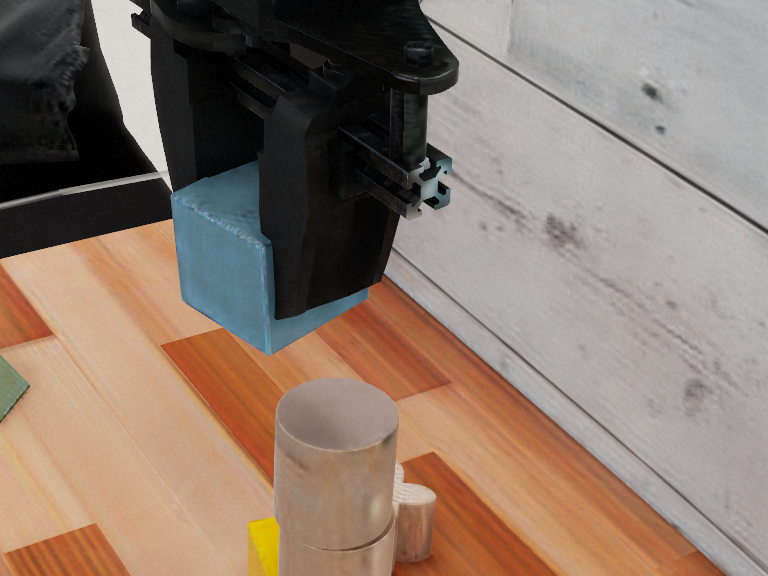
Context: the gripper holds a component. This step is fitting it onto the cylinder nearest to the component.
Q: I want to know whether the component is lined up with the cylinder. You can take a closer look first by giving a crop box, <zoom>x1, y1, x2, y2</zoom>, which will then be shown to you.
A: <zoom>110, 90, 560, 540</zoom>
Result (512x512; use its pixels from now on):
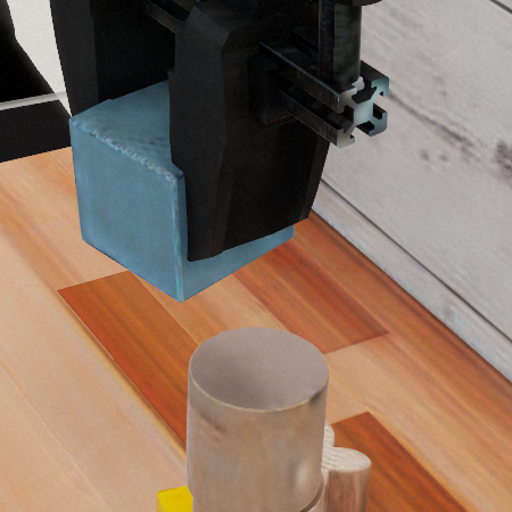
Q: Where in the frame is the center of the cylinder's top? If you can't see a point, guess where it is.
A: (258, 366)
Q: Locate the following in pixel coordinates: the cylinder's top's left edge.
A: (187, 363)
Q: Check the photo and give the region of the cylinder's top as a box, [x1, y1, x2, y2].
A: [188, 325, 328, 410]
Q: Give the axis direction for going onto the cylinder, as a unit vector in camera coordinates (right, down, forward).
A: [-0.06, 0.85, 0.53]
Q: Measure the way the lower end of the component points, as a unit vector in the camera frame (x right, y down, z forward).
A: [0.00, 0.81, 0.58]
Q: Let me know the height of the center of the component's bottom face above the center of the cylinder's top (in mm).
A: 33 mm
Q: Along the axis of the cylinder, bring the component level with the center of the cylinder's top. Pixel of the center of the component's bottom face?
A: (184, 376)
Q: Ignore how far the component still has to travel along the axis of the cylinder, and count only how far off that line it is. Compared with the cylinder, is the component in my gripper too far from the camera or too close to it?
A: It's too close to the camera.
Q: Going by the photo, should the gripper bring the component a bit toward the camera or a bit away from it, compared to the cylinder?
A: A bit away from the camera, 4 mm.
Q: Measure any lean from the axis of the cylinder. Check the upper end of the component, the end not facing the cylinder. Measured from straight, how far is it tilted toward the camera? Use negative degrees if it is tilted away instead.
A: 3.4°
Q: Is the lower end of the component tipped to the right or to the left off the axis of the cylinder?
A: right
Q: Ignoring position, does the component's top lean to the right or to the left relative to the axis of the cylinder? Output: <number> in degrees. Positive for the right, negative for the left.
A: -3.5
